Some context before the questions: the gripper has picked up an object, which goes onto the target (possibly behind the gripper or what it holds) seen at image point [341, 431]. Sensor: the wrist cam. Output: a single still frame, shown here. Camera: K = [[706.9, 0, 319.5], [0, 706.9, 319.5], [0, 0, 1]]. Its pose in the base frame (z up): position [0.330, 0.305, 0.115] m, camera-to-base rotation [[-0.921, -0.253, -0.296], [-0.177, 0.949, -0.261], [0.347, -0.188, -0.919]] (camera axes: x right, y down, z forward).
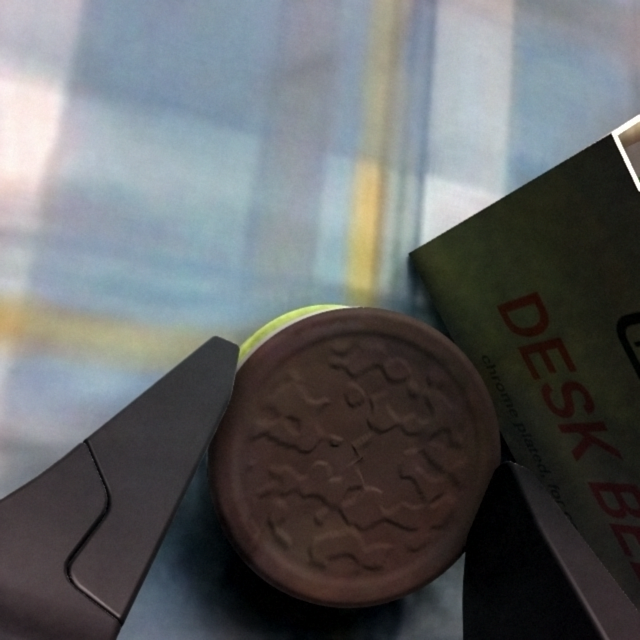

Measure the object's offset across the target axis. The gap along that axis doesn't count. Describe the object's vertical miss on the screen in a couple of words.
Too far down
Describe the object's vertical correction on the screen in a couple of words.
Move it up
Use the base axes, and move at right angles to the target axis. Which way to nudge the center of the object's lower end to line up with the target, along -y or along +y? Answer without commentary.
-y
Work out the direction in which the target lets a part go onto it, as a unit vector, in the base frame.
[0.00, 0.00, -1.00]
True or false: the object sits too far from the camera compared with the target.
False
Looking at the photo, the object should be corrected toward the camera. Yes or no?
No
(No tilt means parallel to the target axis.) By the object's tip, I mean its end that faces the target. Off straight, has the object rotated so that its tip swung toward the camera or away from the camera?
Away from the camera
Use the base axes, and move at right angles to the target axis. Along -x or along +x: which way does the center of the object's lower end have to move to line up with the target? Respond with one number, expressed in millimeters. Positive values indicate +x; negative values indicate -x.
-2.1
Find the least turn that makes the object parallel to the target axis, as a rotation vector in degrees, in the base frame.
[14, -6, 0]
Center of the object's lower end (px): x=350, y=449
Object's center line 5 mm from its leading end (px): x=358, y=457
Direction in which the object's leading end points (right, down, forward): [-0.19, -0.03, 0.98]
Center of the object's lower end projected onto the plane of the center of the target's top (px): x=326, y=451
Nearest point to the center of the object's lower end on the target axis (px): x=367, y=429
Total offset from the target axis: 4.3 mm
